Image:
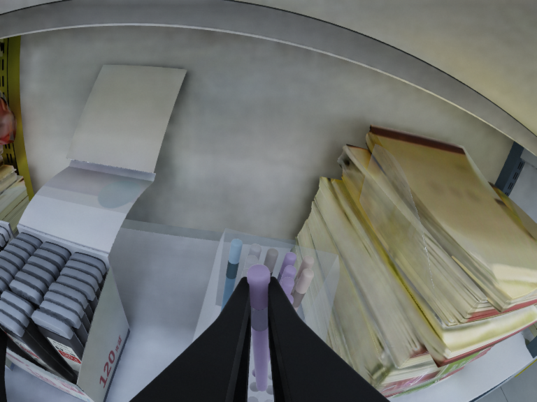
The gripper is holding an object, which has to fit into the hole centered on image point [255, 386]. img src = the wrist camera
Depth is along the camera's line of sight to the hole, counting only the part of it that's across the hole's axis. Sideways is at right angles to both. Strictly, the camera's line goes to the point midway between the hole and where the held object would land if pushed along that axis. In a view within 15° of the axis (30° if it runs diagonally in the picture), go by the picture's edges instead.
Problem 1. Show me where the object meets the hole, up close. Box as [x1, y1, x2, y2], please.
[200, 302, 300, 402]
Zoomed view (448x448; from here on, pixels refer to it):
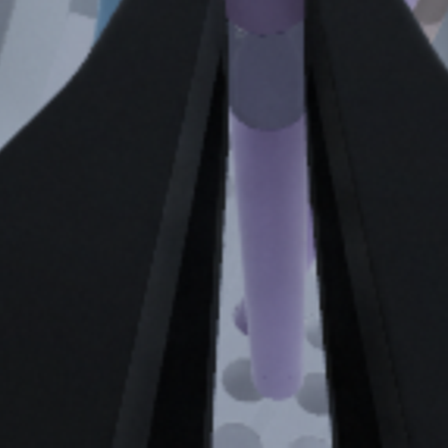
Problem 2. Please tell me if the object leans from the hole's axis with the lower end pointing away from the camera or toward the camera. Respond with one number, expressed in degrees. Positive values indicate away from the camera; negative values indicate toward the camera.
6
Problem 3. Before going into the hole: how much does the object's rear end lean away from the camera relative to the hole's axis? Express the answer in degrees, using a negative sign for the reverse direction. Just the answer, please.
-6
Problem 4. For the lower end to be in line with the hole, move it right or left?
Left
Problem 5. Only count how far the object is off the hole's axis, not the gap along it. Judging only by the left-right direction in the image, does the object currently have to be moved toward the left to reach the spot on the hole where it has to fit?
Yes
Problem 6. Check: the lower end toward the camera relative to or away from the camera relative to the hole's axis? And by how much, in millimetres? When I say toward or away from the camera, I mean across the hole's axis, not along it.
Toward, 4.5 mm
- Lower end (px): (278, 380)
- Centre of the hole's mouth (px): (247, 379)
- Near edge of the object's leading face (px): (266, 400)
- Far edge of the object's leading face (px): (289, 360)
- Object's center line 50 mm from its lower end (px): (274, 272)
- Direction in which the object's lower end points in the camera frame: [-0.01, 0.85, 0.53]
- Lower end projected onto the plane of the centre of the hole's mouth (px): (259, 409)
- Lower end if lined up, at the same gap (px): (265, 348)
